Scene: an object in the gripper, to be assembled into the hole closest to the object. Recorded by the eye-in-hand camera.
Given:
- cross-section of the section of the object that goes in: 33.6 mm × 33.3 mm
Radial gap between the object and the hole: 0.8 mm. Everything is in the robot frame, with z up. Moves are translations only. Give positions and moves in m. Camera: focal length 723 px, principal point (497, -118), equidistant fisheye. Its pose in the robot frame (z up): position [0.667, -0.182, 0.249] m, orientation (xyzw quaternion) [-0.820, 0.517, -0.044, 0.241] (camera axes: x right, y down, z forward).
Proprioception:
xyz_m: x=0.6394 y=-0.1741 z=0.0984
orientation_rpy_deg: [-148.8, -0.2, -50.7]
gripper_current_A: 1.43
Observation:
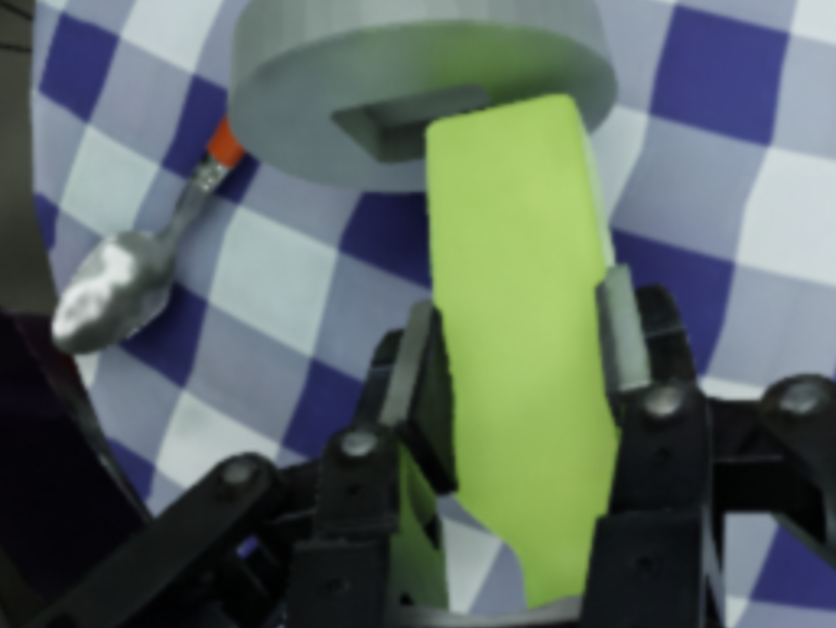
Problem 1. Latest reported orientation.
[-148.8, -0.2, -50.7]
